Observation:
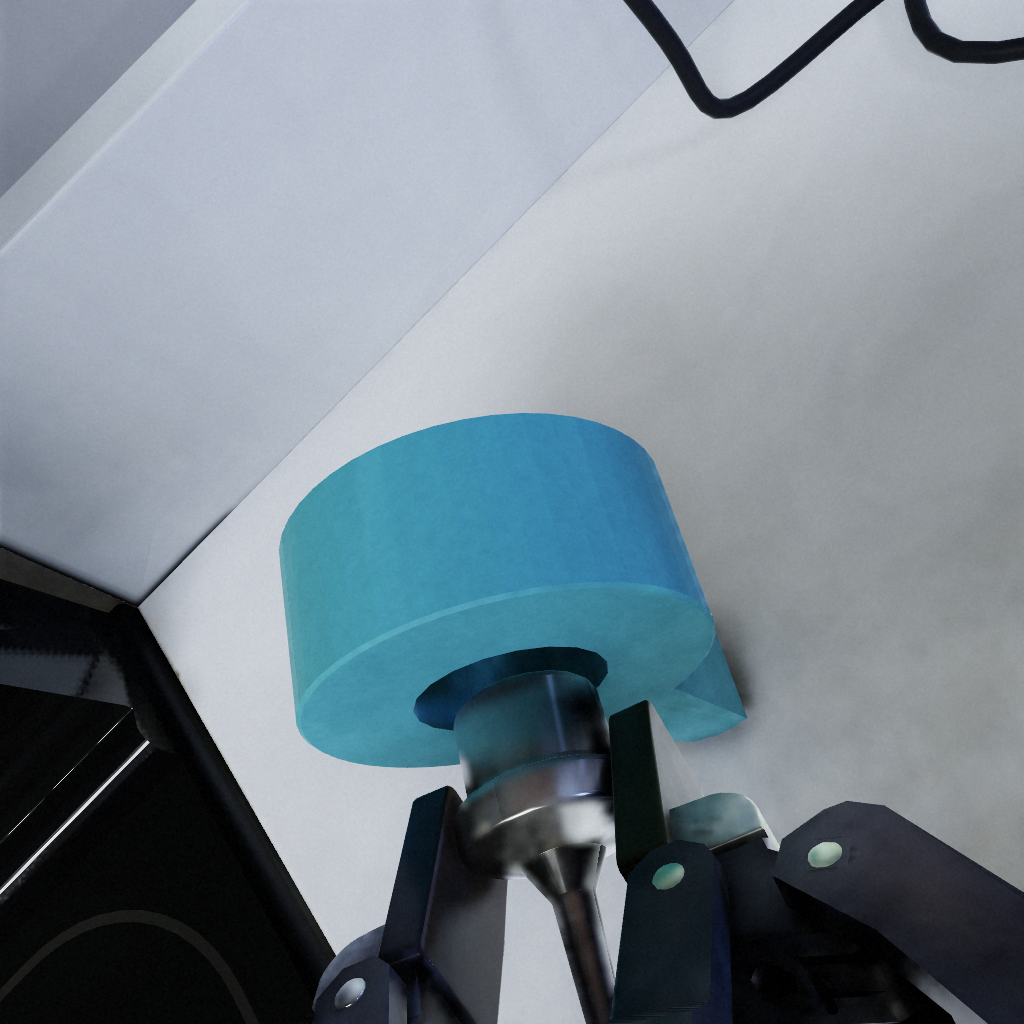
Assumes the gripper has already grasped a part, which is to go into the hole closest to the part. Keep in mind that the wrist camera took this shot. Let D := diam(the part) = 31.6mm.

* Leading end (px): (524, 706)
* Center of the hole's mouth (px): (512, 691)
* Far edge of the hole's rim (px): (520, 723)
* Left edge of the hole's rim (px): (414, 715)
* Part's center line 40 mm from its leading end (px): (585, 944)
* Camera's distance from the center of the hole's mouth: 16.4 cm
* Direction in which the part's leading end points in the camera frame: [-0.22, -0.75, 0.62]
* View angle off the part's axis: 63°
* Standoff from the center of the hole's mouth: 2 mm
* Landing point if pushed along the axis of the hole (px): (521, 694)
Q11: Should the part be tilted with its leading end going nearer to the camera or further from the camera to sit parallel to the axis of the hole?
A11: Nearer
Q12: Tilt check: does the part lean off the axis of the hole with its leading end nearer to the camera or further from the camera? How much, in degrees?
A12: Further, 7°
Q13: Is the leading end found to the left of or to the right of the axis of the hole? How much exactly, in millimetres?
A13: Right, 2 mm
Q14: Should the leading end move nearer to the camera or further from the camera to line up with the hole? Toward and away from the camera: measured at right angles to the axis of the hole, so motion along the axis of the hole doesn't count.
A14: Nearer
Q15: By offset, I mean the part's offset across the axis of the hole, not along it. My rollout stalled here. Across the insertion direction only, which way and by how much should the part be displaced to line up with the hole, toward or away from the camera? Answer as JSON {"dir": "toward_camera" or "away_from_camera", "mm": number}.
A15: {"dir": "toward_camera", "mm": 3}
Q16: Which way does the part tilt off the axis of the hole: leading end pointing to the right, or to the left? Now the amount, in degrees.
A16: Left, 1°
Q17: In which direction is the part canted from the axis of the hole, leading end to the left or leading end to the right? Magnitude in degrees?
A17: Left, 1°
